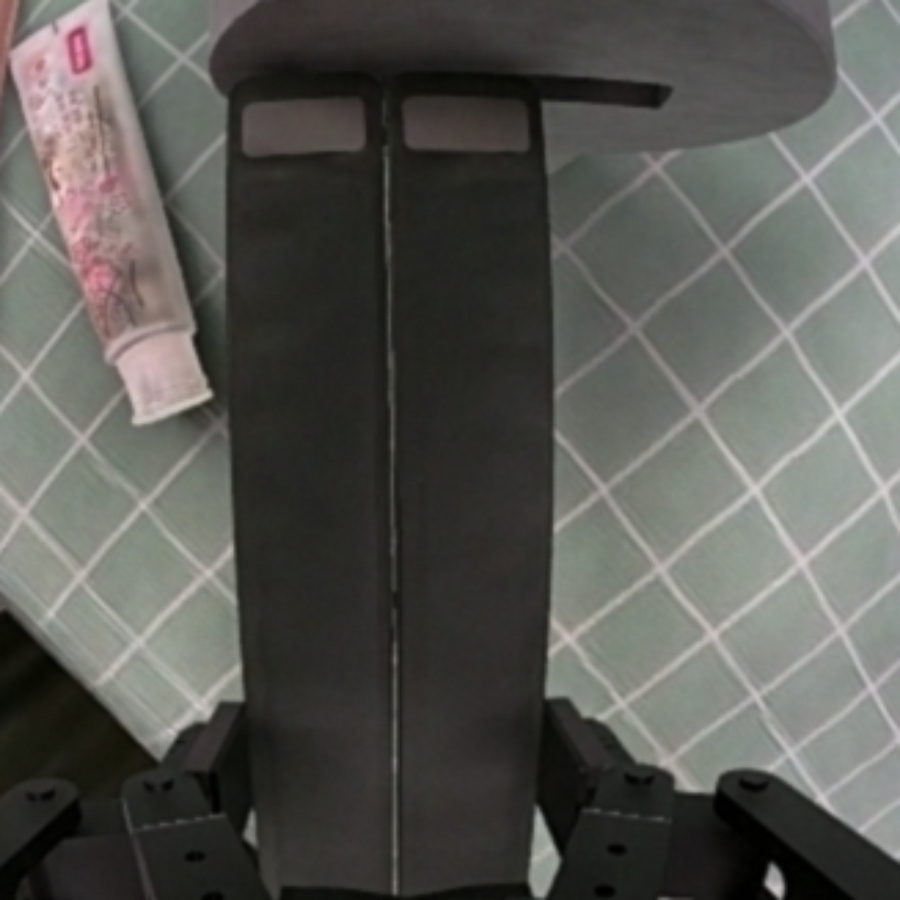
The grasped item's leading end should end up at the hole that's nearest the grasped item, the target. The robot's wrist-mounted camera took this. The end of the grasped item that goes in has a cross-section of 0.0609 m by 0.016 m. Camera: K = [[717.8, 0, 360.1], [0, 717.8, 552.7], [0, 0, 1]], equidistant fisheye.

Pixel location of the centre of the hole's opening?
[524, 87]
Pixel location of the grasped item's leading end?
[383, 85]
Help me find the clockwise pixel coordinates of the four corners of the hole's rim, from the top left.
[370, 75], [679, 86], [658, 109], [380, 100]
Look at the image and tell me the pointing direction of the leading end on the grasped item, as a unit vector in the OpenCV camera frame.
[-0.02, -0.98, -0.19]
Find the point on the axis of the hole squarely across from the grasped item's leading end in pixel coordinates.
[524, 98]
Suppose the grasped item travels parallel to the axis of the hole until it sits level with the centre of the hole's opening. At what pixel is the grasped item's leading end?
[383, 73]
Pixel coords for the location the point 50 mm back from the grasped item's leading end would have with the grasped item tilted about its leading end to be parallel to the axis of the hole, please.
[387, 325]
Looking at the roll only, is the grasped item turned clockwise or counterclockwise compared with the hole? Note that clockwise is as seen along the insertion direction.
clockwise
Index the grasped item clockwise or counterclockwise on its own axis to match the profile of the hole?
counterclockwise
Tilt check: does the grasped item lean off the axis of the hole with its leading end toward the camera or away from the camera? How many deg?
away, 7°
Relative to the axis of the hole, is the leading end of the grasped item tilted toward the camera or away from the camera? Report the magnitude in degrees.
away, 7°
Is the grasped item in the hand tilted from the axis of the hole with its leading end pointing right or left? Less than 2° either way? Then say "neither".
neither
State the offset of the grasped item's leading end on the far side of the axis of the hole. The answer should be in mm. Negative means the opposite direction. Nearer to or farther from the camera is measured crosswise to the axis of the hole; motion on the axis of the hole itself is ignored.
-9.3
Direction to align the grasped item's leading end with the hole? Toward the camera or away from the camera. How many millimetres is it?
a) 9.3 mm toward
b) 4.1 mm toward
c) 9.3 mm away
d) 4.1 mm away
c
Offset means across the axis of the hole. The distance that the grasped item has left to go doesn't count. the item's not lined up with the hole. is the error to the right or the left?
to the left
